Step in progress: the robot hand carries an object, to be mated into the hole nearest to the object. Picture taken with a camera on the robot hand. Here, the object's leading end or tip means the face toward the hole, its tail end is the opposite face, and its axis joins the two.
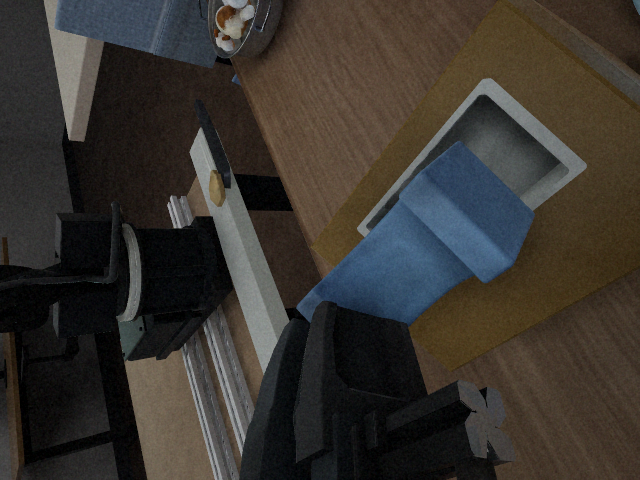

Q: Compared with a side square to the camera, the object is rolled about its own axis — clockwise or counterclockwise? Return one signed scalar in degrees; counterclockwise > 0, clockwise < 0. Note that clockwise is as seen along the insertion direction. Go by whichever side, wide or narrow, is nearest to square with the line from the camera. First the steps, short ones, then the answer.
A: Across its leading end, its midline runs from x=390, y=211 to x=458, y=275
Square to the camera, that would run from x=386, y=217 to x=464, y=269
So it's rolled about 10° clockwise
Answer: -10
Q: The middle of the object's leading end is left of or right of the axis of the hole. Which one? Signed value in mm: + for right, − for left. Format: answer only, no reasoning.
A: -0.1
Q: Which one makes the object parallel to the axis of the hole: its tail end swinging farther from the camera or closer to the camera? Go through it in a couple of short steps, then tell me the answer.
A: If it were straight, the object would be seen about 36° from end-on
It's seen about 31° from end-on
Its tail end leans 36 - 31 = 5° closer to the camera, so its leading end points farther from the camera
Answer: Farther
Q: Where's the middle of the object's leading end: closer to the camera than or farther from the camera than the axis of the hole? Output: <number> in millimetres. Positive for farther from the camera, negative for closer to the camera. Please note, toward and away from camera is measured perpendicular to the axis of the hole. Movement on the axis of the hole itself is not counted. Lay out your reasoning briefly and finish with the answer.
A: Leading end at x=424, y=243, hole at x=451, y=203
Gap along the axis ≈ 21.3 mm
Pushed straight in, it lands at x=444, y=213
Its miss has a component of 12.6 px farther from the camera
Scale that way ≈ 2.53 px/mm
Offset = 12.6 / 2.53 = 5.0 mm
Answer: 5.0
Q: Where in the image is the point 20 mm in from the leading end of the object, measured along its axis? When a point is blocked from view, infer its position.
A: x=403, y=273
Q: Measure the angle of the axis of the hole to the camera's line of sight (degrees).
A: 30
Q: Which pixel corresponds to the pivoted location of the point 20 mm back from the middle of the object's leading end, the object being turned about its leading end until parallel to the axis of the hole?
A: x=401, y=277
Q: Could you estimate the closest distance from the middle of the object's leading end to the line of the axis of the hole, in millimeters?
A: 5.0
